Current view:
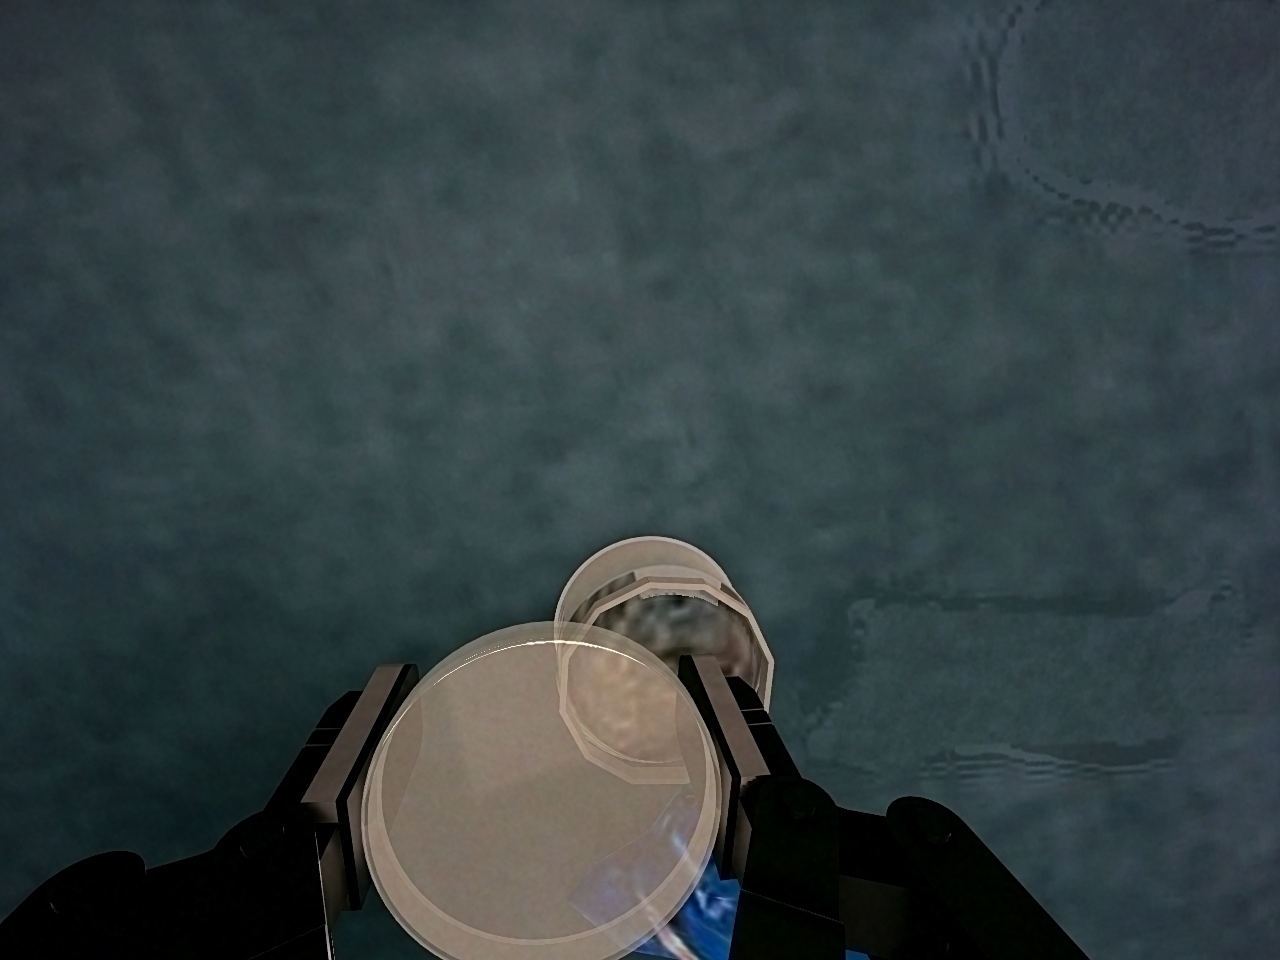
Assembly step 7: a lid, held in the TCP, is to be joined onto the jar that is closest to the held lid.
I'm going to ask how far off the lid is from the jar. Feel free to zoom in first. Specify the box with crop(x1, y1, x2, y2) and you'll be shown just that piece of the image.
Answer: crop(140, 220, 880, 960)
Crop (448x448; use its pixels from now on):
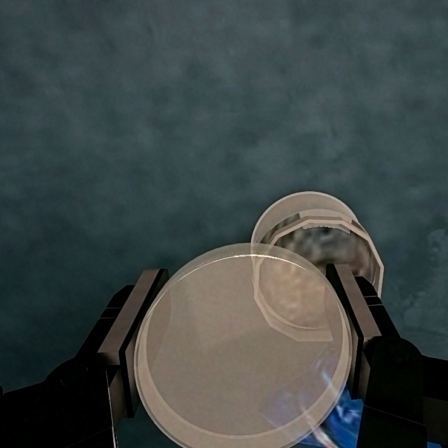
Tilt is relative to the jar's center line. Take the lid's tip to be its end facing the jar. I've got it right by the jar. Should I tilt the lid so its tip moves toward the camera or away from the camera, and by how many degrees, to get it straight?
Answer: Tip toward the camera, 6°
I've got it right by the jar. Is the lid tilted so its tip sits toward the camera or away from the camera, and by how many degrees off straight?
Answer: Tip away from the camera, 6°
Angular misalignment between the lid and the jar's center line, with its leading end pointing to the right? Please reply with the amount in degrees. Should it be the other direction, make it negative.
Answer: -1
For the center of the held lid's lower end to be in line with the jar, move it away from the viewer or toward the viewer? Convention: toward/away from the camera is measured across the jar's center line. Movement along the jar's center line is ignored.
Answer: away
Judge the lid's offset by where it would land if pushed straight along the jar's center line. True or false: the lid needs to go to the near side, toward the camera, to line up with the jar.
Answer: False
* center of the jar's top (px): [320, 282]
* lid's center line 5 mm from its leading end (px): [247, 352]
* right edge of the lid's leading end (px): [345, 321]
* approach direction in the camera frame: [-0.12, -0.15, 0.98]
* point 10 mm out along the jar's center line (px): [324, 295]
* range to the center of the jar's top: 14.8 cm
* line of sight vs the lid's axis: 30 degrees
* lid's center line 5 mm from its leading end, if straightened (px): [247, 353]
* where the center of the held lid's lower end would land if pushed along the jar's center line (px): [250, 285]
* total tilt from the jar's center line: 6 degrees
